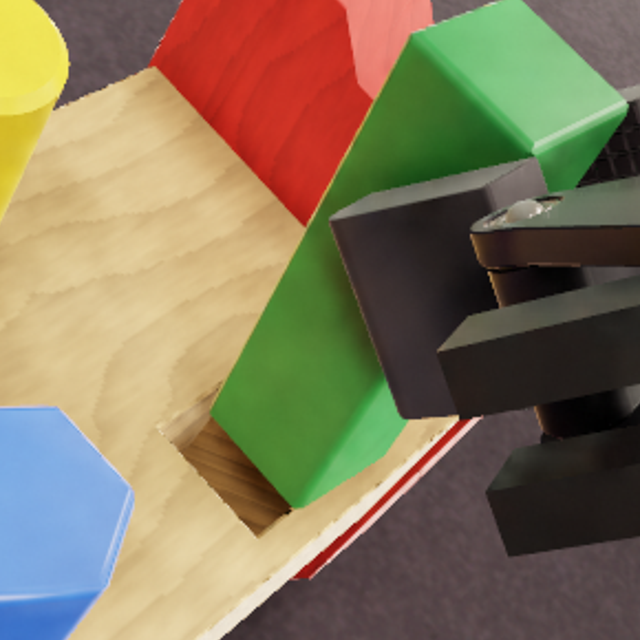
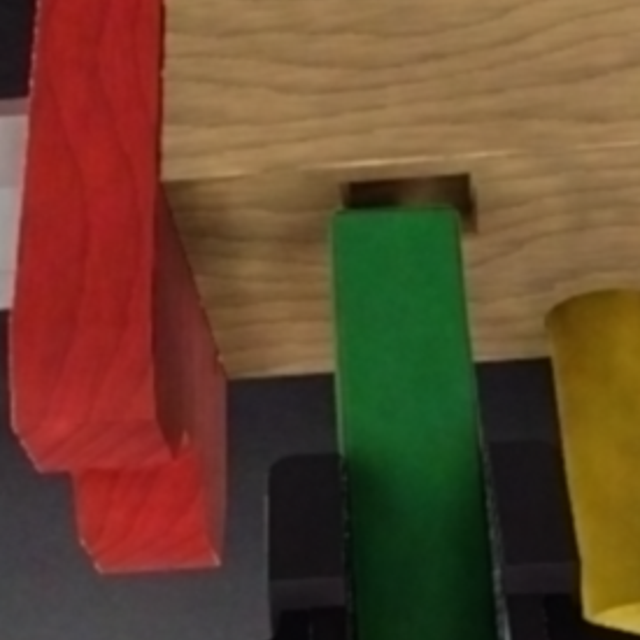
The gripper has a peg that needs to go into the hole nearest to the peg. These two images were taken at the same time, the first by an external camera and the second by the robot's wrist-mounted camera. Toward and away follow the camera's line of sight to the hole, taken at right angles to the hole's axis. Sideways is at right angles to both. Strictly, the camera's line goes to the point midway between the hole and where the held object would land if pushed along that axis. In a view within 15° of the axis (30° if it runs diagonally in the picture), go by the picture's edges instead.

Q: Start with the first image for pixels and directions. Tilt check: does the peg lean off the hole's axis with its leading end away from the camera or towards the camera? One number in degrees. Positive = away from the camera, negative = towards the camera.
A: -1
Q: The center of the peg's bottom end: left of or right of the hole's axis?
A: right
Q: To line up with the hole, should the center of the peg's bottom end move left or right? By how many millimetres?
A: left, 2.6 mm
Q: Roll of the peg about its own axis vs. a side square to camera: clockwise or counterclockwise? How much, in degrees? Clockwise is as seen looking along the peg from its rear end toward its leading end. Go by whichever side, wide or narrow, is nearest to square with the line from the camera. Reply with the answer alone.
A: clockwise, 21°
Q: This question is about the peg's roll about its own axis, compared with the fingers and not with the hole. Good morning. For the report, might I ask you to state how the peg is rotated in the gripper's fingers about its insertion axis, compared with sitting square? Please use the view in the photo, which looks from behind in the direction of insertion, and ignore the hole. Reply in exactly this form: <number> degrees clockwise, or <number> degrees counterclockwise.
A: 3 degrees clockwise
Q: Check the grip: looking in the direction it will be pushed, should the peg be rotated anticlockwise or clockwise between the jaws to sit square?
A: It should be rotated anticlockwise between the jaws.
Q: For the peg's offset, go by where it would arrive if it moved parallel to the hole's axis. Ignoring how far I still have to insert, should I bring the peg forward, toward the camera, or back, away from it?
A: I should bring it forward.
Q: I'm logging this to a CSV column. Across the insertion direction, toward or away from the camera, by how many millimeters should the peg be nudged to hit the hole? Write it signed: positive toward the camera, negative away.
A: 1.9
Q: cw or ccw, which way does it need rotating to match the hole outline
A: ccw
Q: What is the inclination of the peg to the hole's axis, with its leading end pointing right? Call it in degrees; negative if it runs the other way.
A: 6
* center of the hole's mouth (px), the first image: (254, 446)
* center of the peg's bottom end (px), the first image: (295, 435)
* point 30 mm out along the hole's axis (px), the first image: (383, 291)
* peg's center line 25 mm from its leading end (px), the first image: (386, 289)
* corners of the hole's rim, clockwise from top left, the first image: (159, 426), (252, 362), (345, 465), (257, 536)
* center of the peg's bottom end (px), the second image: (391, 229)
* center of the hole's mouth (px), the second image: (410, 210)
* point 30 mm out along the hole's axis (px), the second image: (428, 453)
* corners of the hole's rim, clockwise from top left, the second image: (341, 183), (472, 173), (475, 235), (351, 244)
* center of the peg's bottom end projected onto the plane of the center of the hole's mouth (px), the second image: (389, 202)
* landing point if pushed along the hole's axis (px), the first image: (282, 451)
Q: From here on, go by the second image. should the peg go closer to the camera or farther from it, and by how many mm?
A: farther from the camera, 2.2 mm
